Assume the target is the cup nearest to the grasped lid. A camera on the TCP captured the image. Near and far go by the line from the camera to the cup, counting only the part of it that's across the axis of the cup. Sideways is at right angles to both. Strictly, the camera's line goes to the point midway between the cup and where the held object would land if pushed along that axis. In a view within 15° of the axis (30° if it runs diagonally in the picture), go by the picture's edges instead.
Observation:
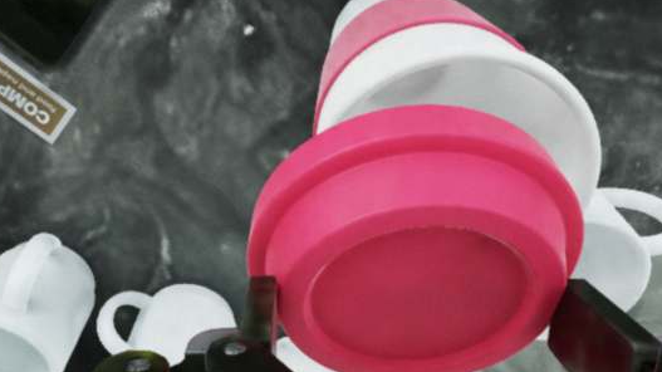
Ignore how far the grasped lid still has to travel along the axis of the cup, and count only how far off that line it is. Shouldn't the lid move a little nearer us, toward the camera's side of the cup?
Yes

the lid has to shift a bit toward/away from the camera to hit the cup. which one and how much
toward, 4 mm

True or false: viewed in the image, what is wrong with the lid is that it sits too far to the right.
False

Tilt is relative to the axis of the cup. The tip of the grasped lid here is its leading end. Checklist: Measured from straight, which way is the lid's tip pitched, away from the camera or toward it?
The tip is pitched 9° toward the camera.

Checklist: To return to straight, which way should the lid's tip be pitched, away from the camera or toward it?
The tip should be pitched 9° away from the camera.
